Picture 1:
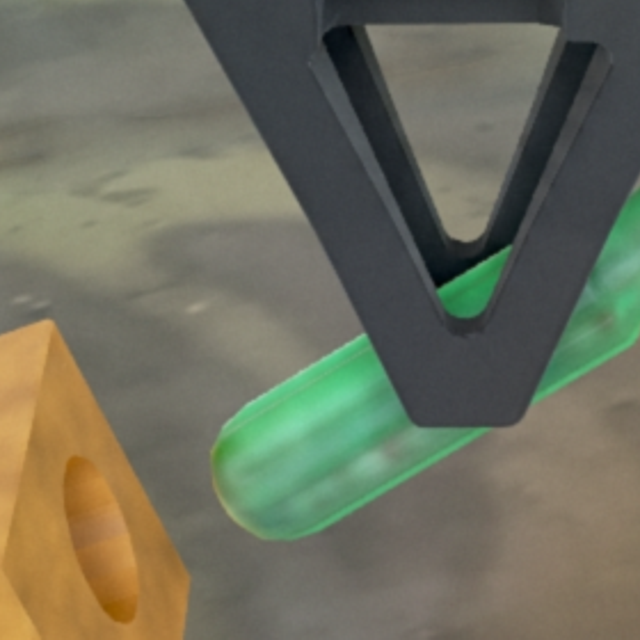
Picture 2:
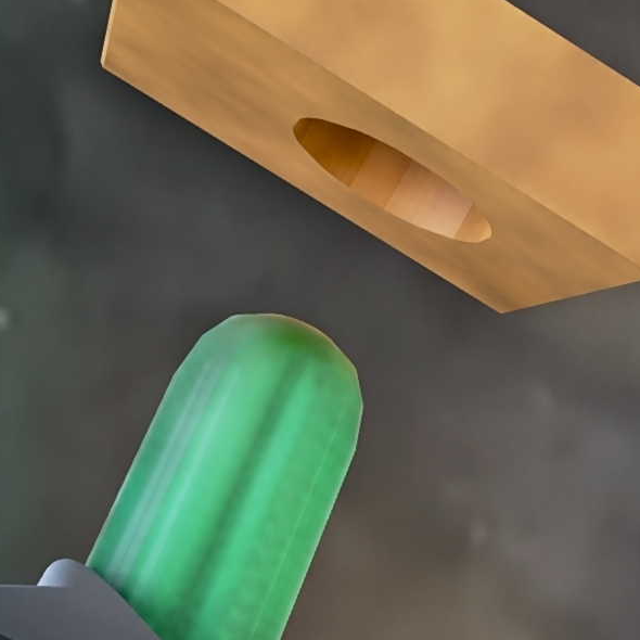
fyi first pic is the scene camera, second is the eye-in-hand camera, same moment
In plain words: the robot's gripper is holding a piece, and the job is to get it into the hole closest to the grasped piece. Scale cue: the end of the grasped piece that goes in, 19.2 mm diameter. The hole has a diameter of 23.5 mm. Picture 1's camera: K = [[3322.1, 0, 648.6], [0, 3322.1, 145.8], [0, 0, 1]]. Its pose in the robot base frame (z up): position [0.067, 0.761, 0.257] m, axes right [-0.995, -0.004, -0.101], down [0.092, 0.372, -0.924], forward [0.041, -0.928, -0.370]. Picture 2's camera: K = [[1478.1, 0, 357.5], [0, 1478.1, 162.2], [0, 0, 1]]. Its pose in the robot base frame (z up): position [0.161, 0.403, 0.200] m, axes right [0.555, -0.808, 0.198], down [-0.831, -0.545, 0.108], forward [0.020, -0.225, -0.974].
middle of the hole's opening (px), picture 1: [101, 539]
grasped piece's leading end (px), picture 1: [227, 501]
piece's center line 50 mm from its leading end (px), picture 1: [541, 313]
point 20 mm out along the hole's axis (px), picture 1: [238, 495]
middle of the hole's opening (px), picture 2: [390, 181]
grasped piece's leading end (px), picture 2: [299, 330]
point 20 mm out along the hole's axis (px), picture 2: [295, 346]
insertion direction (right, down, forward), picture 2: [0.49, -0.83, 0.26]
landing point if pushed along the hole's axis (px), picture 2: [386, 179]
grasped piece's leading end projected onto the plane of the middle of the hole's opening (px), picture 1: [101, 542]
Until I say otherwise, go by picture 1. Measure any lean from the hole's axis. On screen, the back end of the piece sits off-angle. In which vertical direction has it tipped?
Up
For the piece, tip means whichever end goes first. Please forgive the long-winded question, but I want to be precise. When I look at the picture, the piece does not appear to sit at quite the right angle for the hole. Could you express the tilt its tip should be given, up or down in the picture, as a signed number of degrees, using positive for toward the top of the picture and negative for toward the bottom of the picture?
+12°
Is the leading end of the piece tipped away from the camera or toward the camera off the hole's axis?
away
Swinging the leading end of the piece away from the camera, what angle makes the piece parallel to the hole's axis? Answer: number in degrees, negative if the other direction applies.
-2
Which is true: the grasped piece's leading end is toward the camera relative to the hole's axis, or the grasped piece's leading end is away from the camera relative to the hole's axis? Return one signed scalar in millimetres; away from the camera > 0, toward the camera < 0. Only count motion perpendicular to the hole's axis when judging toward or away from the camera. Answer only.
0
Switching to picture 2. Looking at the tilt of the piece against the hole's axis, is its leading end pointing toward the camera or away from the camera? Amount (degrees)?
away, 11°
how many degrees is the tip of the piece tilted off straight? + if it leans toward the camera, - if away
-11°
